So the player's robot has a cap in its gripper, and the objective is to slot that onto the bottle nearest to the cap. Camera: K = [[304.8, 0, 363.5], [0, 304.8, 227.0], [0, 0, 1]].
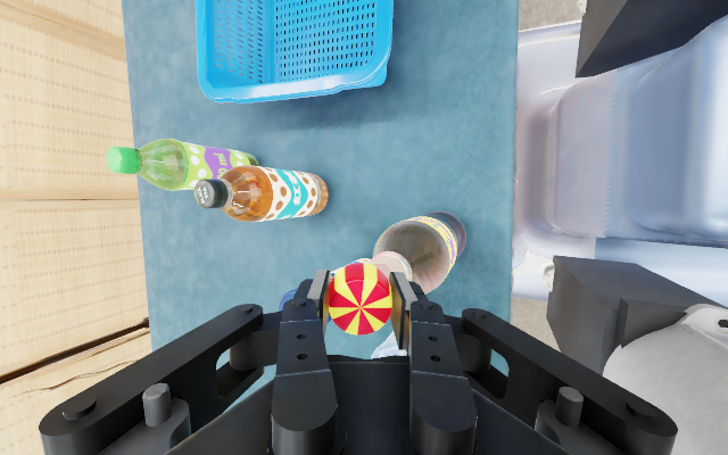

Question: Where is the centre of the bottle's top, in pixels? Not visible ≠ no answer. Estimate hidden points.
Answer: (379, 281)
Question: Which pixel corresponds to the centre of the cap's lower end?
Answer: (359, 291)
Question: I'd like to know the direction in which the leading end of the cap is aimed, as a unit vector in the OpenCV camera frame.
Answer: [-0.03, -0.21, 0.98]
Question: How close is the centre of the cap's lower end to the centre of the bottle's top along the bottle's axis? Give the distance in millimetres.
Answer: 28.8 mm
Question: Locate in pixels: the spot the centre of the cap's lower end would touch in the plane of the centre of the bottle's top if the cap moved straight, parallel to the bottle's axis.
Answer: (379, 277)
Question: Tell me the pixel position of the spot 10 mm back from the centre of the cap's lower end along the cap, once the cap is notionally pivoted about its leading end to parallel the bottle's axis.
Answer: (351, 297)
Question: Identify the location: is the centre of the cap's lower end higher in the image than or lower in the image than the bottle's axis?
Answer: higher
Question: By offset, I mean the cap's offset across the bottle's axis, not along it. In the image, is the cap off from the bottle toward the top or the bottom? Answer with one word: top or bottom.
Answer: top
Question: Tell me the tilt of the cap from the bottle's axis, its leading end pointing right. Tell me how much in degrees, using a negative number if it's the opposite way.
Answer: -25
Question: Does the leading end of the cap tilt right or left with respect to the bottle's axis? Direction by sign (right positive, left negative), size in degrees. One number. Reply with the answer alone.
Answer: -25
